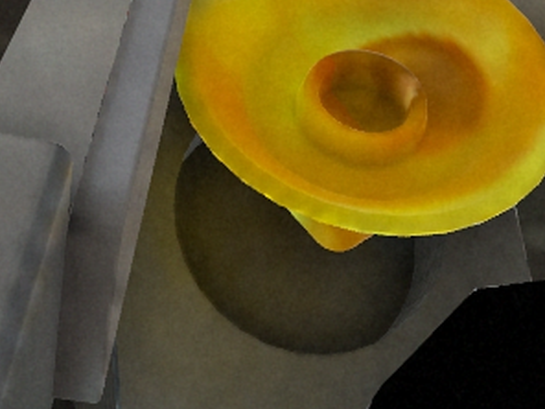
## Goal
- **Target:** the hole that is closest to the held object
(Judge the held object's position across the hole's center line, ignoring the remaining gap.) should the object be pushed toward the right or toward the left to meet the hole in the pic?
toward the left

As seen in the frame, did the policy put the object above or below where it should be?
Above

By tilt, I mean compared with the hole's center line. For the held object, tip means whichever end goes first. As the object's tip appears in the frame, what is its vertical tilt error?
Tip tilted down

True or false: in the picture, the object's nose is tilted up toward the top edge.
False

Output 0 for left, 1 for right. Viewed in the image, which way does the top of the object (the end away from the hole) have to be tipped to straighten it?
1
